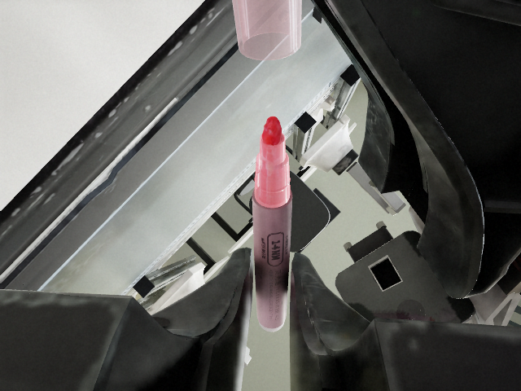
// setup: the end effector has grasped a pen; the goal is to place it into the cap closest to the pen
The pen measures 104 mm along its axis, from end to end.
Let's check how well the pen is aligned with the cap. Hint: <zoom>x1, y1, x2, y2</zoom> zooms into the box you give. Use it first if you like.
<zoom>130, 0, 350, 220</zoom>
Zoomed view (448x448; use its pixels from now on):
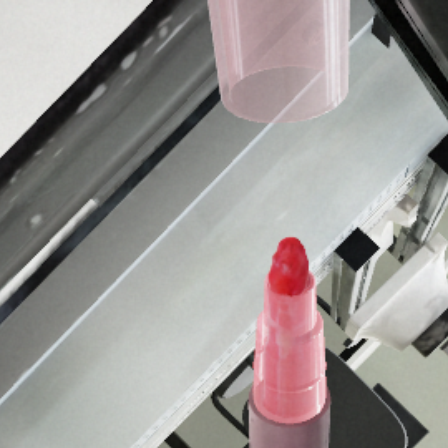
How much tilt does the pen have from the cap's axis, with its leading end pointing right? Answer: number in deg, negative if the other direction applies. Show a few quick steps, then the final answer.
Leading end at (291, 238)
30 mm back along its center line: (290, 415)
If it were straight, that would be at (302, 416)
The difference has a component of 12.4 px left
At about 7.19 px/mm, that's 12.4 / 7.19 = 1.7 mm
Its back end leans asin(1.7 / 30) = 3° that way, so its leading end points right
Answer: 3
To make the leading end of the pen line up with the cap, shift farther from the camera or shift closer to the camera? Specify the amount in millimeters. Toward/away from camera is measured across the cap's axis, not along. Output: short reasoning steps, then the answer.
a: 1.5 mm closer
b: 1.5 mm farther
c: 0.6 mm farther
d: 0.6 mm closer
Leading end at (291, 238), cap at (284, 91)
Gap along the axis ≈ 16.5 mm
Pushed straight in, it lands at (282, 99)
Its miss has a component of 7.5 px closer to the camera
Scale that way ≈ 4.88 px/mm
Offset = 7.5 / 4.88 = 1.5 mm
Answer: b
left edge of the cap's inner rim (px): (229, 96)
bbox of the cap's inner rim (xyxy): [229, 66, 339, 119]
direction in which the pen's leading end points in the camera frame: [-0.02, -0.68, -0.74]
